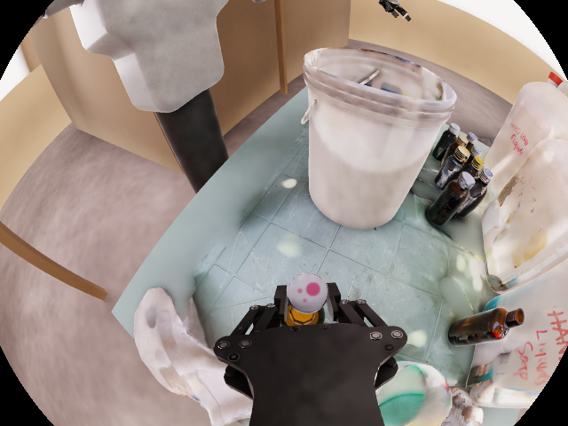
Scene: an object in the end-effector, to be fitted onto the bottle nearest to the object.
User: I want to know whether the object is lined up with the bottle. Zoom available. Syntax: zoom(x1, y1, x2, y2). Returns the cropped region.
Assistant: zoom(260, 260, 360, 360)
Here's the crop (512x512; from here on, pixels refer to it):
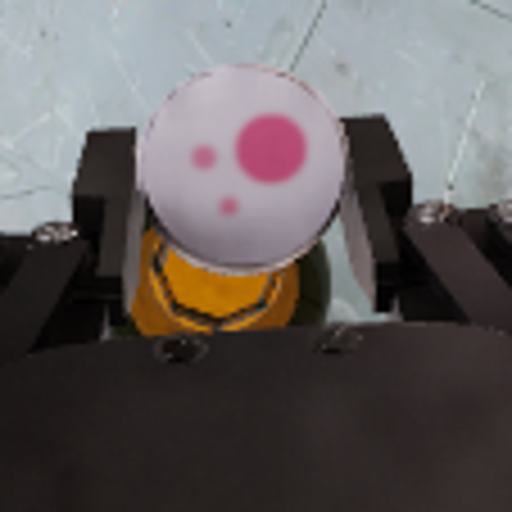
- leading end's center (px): (239, 180)
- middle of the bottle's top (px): (219, 261)
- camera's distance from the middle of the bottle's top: 20.1 cm
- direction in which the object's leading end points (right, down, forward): [0.07, 0.47, 0.88]
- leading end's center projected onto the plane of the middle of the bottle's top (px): (228, 221)
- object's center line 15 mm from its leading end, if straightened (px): (245, 157)
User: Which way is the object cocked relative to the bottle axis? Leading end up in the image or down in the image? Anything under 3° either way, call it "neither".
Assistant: up
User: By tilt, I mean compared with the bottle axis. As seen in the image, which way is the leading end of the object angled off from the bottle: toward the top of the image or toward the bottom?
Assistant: top
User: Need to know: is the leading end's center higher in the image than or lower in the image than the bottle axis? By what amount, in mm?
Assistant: higher, 7.5 mm
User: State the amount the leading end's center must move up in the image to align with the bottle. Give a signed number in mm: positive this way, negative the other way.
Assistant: -7.5
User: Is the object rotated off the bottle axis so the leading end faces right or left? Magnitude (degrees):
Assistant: right, 1°
